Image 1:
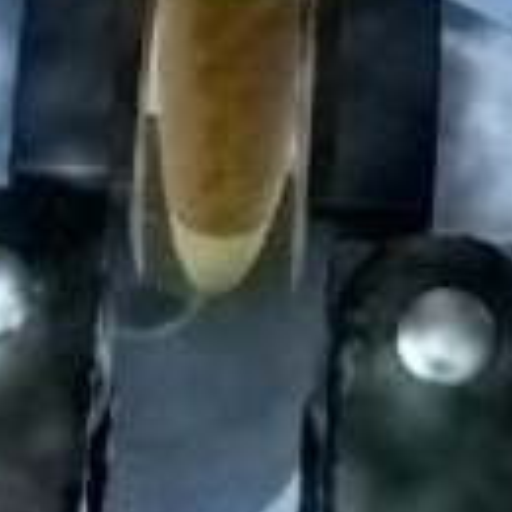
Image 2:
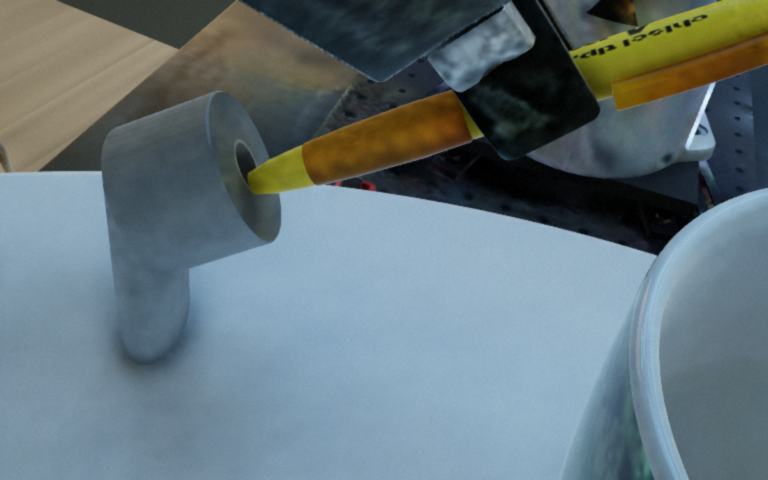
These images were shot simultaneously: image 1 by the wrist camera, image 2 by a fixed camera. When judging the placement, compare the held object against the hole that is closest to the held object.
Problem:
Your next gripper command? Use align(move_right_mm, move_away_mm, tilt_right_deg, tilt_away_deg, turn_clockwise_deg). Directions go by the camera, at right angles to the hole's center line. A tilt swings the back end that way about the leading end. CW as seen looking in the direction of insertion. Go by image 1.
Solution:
align(-7.2, 0.5, -1, 0, 0)
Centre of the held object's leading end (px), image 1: [215, 271]
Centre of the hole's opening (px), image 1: [138, 274]
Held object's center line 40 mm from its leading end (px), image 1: [233, 12]
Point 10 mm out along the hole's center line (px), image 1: [136, 219]
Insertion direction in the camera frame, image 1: [-0.01, 0.52, 0.86]
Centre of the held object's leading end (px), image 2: [250, 184]
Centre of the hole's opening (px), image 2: [247, 166]
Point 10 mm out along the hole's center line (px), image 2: [286, 153]
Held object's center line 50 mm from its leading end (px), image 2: [463, 115]
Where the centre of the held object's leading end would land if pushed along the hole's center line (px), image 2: [245, 185]
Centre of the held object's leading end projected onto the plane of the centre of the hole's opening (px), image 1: [214, 278]
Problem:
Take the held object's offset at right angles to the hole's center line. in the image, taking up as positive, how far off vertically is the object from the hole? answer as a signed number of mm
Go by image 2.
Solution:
-4.0 mm
